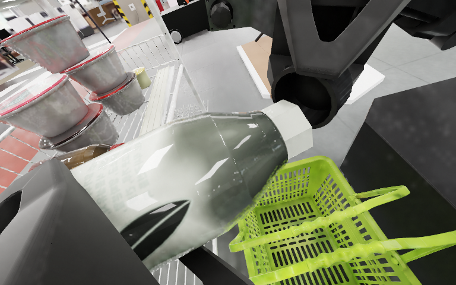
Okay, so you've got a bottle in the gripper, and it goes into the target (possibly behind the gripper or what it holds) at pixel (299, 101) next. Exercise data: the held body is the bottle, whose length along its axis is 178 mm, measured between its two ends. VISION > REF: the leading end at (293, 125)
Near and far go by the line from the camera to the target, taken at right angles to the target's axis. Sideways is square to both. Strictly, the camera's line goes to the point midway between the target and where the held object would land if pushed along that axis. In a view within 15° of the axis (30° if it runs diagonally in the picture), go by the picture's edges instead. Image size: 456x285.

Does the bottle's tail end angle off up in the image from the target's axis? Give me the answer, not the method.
yes
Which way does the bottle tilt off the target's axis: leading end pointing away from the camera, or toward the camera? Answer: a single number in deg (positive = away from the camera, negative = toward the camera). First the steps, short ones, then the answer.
If it were straight, the bottle would be seen about 52° from end-on
It's seen about 64° from end-on
Its tail end leans 64 - 52 = 12° away from the camera, so its leading end points toward the camera
Answer: -12
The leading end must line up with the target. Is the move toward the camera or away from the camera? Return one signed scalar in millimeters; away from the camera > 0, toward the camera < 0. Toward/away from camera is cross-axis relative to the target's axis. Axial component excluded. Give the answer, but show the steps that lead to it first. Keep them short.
Leading end at (293, 125), target at (299, 101)
Gap along the axis ≈ 8.5 mm
Pushed straight in, it lands at (303, 115)
Its miss has a component of 8.0 px away from the camera
Scale that way ≈ 1.57 px/mm
Offset = 8.0 / 1.57 = 5.1 mm
Answer: -5.1
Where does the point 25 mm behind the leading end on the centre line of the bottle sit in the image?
(247, 149)
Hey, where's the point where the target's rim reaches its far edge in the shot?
(285, 115)
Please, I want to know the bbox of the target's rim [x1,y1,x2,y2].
[274, 72, 331, 125]
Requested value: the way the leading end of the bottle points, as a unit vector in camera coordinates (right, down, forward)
[0.89, -0.45, 0.06]
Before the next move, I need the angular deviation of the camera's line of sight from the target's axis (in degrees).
45°
